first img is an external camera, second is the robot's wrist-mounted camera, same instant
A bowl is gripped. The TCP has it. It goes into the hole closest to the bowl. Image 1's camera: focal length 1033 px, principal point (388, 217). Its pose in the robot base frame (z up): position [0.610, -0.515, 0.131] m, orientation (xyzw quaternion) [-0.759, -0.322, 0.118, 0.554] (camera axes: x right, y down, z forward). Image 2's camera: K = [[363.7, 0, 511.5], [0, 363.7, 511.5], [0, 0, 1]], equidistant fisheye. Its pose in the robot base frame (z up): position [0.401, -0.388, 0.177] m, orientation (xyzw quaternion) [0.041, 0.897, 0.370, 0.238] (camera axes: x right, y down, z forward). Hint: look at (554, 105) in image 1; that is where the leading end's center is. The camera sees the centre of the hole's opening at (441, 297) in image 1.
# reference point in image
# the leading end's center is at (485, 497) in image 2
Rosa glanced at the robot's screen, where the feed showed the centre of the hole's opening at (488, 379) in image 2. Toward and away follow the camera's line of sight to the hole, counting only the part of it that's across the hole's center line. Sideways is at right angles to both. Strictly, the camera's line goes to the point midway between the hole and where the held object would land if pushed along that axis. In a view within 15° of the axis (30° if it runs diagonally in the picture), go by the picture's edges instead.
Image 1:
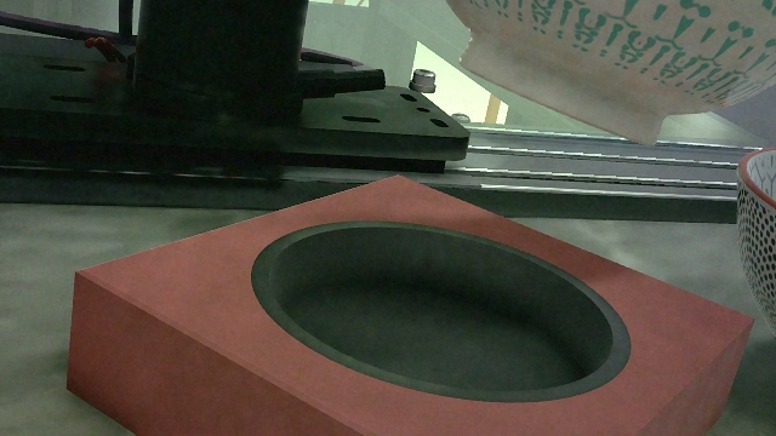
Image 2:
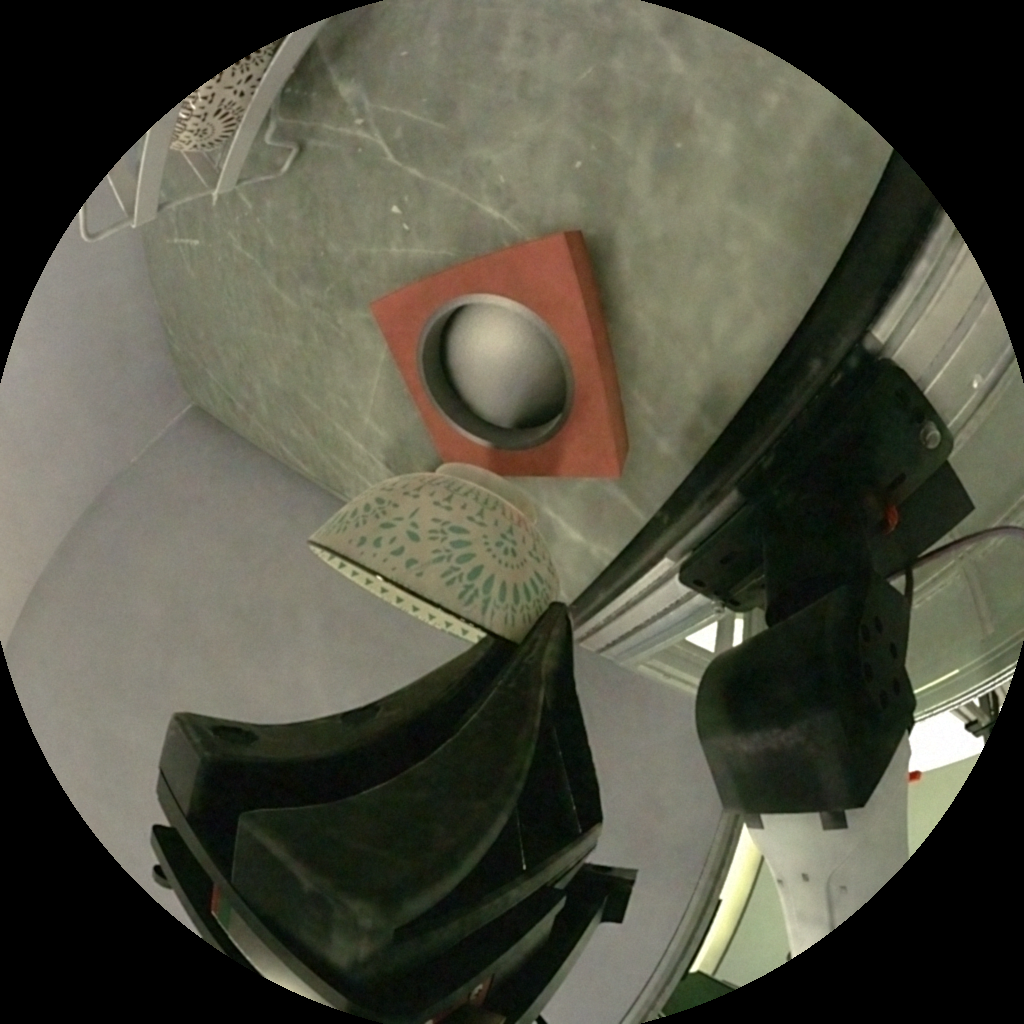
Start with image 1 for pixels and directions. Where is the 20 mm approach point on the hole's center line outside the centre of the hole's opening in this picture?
(459, 218)

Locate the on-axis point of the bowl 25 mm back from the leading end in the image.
(596, 11)

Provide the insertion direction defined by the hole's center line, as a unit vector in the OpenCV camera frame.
[-0.18, 0.92, 0.36]

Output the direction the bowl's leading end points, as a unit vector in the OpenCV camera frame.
[-0.38, 0.90, 0.21]

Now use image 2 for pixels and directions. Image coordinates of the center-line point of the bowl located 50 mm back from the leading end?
(437, 590)

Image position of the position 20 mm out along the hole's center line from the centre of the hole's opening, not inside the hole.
(469, 397)

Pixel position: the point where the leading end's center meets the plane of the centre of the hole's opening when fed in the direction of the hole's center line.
(518, 448)

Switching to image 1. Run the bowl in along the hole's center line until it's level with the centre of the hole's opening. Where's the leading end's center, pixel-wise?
(518, 251)

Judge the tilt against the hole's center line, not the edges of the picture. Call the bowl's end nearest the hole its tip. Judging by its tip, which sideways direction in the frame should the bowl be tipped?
Right

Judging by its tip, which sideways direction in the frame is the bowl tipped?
Left

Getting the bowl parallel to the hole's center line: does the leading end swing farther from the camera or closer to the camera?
Farther

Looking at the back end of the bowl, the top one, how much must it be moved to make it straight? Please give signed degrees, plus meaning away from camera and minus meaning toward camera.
-10°

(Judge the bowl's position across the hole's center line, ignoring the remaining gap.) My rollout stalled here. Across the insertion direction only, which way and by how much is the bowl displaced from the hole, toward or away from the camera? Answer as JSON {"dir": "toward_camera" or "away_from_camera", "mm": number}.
{"dir": "away_from_camera", "mm": 40}

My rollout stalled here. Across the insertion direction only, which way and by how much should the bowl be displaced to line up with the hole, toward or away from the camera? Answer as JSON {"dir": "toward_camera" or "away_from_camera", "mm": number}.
{"dir": "toward_camera", "mm": 40}

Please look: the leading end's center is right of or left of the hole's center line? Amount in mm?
Right, 16 mm

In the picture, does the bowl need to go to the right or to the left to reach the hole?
It needs to go to the left.
